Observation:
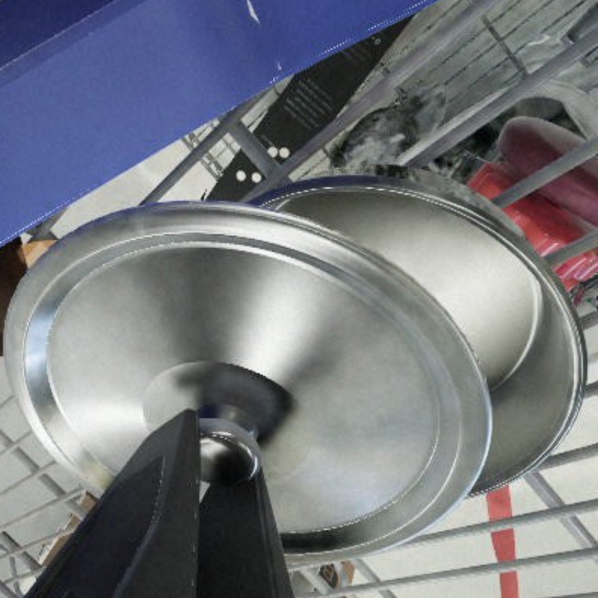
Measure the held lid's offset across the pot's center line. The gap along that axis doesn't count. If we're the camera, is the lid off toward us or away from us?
toward us
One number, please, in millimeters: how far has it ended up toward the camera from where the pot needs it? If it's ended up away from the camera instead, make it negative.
+4 mm
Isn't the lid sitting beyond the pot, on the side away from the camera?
No
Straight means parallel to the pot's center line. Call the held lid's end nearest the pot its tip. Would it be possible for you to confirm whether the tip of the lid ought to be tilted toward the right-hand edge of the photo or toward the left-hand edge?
It ought to be tilted toward the right-hand edge.
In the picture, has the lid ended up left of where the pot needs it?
Yes
